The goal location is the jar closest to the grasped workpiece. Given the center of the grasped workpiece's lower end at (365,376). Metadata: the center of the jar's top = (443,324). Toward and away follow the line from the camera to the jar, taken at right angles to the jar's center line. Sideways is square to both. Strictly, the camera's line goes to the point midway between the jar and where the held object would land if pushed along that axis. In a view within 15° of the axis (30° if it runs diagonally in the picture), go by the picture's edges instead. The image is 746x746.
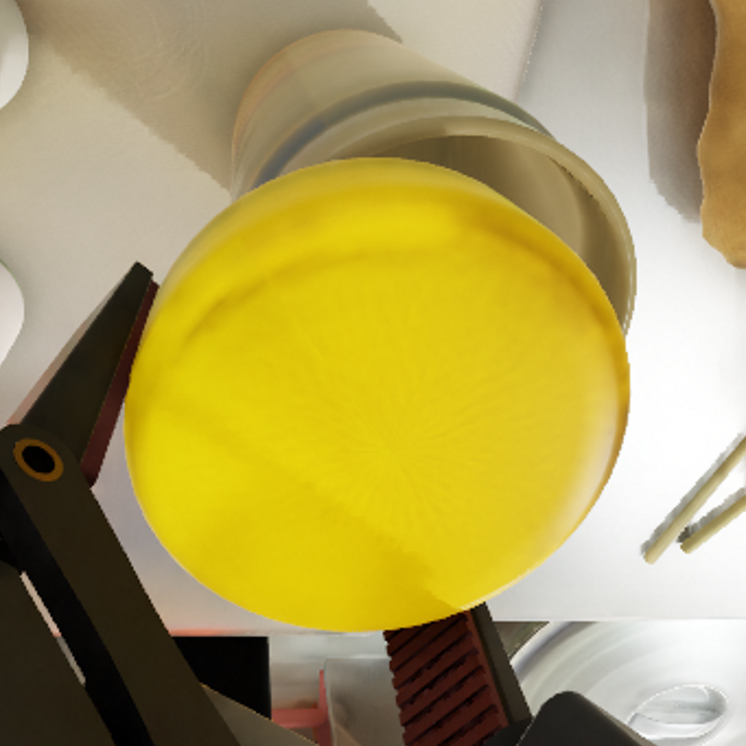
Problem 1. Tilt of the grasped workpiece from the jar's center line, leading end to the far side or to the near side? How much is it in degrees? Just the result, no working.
Far side, 3°
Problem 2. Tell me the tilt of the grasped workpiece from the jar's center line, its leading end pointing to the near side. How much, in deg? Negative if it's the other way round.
-3
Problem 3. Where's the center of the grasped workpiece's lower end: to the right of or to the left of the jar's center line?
Left
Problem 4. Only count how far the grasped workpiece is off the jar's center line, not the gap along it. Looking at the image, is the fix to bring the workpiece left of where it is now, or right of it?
The fix is to bring it right.
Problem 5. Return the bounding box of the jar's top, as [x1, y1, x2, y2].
[240, 118, 636, 483]
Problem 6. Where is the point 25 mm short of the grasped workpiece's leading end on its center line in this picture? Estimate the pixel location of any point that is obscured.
(387,442)
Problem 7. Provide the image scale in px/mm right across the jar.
4.7
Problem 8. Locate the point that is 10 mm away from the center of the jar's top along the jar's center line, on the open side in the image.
(456,347)
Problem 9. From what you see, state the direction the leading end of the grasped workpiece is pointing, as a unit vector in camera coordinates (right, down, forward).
[-0.12, -0.40, 0.91]
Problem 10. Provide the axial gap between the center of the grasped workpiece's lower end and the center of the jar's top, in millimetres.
4.7 mm
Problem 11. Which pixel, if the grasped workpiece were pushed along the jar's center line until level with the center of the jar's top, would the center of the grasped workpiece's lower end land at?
(362,365)
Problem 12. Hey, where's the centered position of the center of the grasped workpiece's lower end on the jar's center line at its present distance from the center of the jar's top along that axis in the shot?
(449,334)
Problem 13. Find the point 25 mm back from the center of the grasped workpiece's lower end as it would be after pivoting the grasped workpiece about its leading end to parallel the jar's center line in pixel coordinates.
(387,448)
